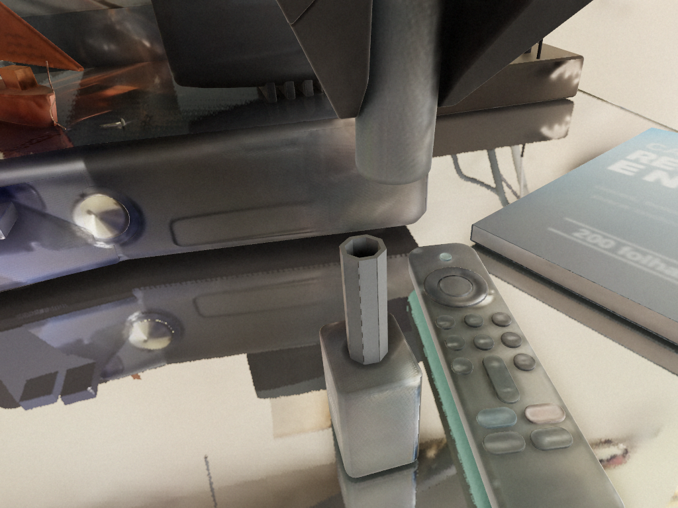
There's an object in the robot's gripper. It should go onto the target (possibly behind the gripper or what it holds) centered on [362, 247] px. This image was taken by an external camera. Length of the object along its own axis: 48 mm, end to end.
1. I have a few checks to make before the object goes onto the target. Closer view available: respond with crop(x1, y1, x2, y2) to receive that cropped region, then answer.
crop(210, 0, 620, 410)
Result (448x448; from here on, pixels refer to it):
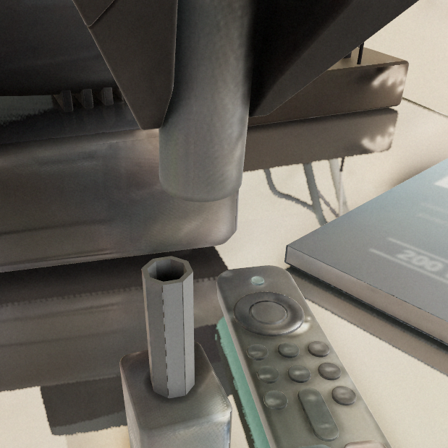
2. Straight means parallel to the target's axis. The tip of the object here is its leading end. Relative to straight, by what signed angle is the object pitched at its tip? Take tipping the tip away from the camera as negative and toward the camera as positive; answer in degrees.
-8°
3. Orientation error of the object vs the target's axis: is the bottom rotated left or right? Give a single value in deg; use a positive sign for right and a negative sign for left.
-2
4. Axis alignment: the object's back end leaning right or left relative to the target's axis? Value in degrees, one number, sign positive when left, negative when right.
-2
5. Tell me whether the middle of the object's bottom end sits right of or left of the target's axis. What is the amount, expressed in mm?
right, 8.1 mm
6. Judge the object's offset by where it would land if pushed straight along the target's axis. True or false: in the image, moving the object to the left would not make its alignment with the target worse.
True
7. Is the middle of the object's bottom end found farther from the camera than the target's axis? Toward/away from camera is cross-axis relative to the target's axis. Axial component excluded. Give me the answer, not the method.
no
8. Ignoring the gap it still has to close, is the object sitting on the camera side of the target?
Yes
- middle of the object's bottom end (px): (200, 179)
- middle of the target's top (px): (166, 270)
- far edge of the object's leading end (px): (198, 158)
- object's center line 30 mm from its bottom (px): (207, 24)
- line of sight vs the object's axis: 58 degrees
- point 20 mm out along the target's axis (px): (163, 196)
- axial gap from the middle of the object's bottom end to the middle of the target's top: 26.4 mm
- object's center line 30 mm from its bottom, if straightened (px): (199, 19)
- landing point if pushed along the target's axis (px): (200, 282)
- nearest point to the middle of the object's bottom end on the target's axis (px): (162, 170)
